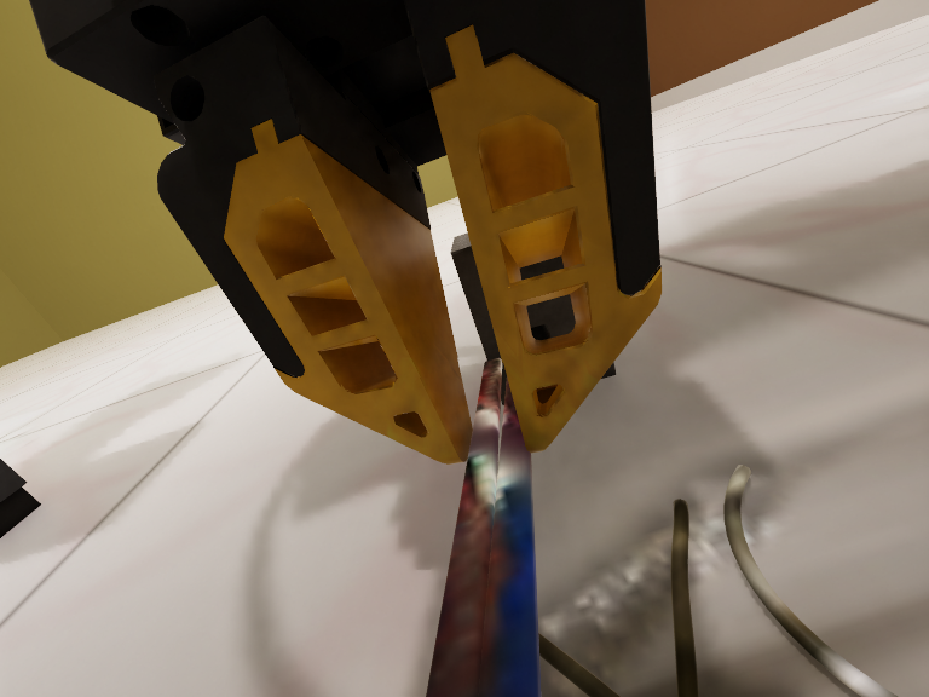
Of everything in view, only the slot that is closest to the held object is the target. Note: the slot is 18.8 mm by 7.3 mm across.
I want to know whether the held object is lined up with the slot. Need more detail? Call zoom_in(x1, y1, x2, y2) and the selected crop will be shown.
zoom_in(440, 280, 620, 460)
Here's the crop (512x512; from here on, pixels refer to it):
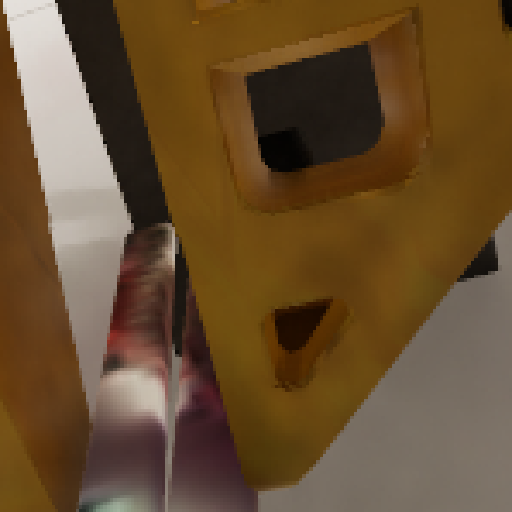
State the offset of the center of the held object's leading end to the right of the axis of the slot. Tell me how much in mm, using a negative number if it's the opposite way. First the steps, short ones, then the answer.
Leading end at (185, 229), slot at (238, 170)
Gap along the axis ≈ 11.2 mm
Pushed straight in, it lands at (177, 190)
Its miss has a component of 64.4 px to the left
Scale that way ≈ 7.87 px/mm
Offset = 64.4 / 7.87 = 8.2 mm
Final answer: -8.2
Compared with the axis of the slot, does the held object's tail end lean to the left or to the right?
left
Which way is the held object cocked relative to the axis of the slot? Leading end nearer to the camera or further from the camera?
further
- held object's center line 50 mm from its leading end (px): (169, 469)
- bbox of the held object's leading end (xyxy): [123, 202, 248, 255]
